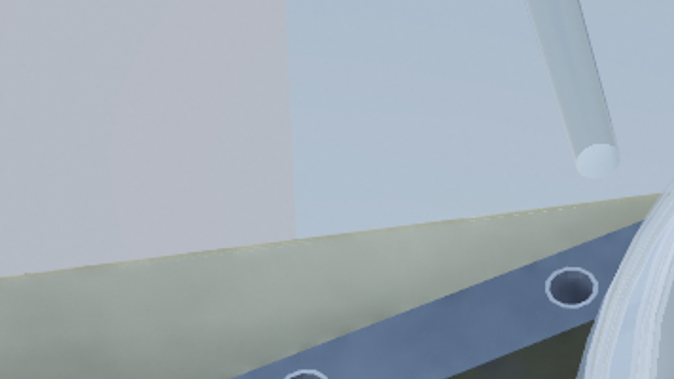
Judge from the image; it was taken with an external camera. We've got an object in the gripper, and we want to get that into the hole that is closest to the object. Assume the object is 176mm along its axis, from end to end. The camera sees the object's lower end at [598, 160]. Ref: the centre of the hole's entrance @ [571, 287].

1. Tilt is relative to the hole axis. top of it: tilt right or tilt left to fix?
right

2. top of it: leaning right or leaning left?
left

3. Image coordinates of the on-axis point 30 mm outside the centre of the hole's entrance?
[571, 148]

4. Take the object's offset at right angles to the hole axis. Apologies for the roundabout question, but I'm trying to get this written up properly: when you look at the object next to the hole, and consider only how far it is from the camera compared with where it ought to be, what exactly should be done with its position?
Move it farther from the camera

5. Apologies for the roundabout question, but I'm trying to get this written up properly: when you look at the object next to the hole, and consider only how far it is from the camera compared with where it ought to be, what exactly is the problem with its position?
It's too close to the camera

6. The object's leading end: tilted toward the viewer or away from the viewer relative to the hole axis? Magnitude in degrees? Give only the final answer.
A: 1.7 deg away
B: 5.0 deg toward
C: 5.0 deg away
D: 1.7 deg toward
C

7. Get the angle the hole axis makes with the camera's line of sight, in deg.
38.5

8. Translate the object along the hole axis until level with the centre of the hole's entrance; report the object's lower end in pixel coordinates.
[595, 310]

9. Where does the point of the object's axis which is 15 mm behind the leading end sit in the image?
[576, 85]

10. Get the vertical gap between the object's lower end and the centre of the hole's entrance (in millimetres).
32.0

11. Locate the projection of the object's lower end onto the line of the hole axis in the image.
[571, 137]
